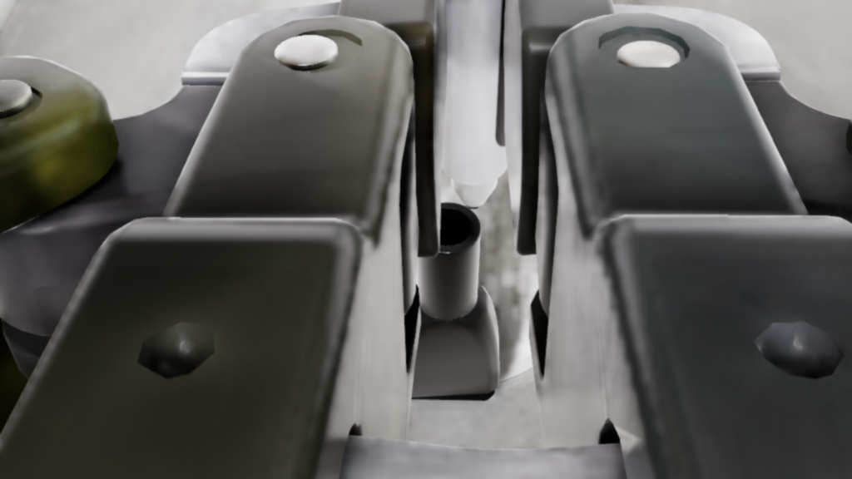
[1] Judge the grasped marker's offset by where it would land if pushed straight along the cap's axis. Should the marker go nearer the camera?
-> Yes

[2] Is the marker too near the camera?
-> No

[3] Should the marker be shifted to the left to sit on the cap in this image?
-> Yes

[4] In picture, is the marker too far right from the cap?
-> Yes

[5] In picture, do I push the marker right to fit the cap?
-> No

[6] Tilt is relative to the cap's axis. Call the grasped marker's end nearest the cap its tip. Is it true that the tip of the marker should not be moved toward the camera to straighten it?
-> No

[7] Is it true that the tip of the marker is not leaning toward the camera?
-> Yes

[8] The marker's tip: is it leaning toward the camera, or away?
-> away
